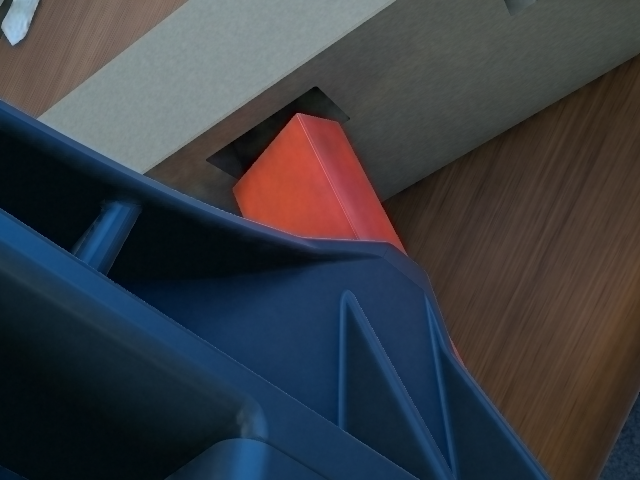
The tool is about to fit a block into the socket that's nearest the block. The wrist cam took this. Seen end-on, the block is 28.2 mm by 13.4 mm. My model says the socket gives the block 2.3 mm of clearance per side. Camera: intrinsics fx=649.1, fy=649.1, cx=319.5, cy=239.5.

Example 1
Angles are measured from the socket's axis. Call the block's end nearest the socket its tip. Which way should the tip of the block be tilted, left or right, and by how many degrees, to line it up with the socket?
Right, 4 degrees
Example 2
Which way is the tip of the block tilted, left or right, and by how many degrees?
Left, 4 degrees
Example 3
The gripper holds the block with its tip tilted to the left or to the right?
The tip is tilted to the left.
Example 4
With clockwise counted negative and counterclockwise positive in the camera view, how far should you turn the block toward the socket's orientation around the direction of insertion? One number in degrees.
-20°
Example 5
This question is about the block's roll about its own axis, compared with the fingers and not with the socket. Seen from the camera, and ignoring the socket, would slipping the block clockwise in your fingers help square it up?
Yes
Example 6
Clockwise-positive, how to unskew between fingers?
+7°
